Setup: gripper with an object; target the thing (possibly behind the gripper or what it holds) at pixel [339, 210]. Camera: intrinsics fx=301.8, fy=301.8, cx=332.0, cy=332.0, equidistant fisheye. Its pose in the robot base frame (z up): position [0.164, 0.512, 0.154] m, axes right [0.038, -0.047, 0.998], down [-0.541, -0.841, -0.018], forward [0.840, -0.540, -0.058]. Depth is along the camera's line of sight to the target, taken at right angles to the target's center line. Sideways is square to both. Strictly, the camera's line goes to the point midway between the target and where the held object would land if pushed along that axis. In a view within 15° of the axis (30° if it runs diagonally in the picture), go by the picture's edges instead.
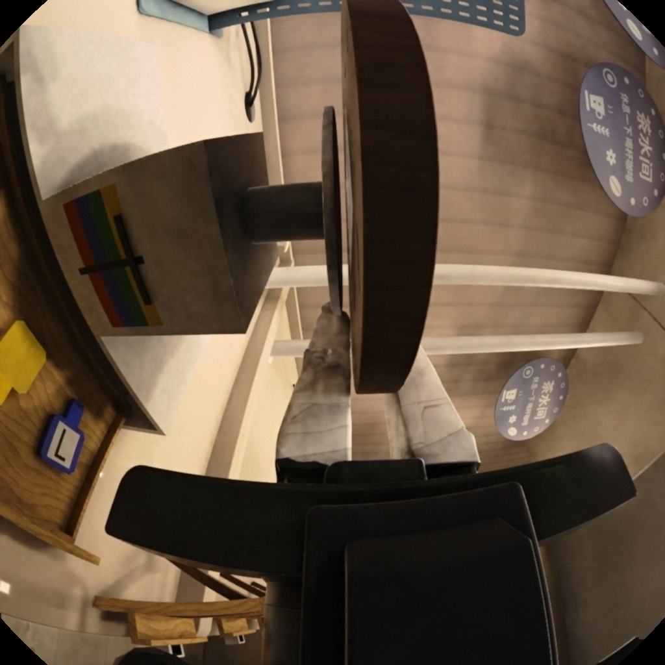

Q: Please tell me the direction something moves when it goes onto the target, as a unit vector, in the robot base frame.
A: [0.00, 0.00, -1.00]
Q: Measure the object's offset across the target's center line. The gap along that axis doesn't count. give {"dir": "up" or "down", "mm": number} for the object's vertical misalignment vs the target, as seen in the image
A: {"dir": "up", "mm": 6}
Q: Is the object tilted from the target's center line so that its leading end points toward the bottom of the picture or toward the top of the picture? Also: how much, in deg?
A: 0 degrees
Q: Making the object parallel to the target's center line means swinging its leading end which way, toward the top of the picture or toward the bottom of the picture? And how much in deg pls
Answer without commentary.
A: 0 degrees
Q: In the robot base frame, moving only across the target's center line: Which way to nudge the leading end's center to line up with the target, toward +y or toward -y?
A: -y
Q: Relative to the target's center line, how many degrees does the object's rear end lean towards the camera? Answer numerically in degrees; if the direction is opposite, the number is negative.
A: -1
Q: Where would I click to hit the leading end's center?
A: (348, 193)
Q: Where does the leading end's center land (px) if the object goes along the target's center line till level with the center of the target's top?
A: (338, 194)
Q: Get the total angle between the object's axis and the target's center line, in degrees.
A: 1 degree
